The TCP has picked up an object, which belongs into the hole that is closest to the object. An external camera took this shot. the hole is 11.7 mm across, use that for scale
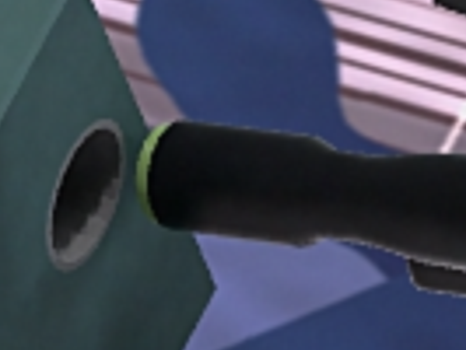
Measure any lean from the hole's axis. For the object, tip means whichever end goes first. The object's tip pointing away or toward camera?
away
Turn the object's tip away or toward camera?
toward
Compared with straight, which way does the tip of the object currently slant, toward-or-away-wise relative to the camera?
Away from the camera
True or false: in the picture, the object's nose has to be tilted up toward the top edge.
True
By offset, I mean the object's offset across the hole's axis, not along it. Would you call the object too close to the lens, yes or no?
No
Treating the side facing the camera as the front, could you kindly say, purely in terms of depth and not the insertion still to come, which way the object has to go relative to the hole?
Toward the front
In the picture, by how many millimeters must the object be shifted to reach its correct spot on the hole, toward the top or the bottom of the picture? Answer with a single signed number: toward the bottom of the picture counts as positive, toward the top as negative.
+3.7 mm
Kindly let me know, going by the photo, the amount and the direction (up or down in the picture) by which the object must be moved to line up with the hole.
Down, 3.7 mm
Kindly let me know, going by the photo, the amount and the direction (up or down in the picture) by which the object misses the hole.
Up, 3.7 mm
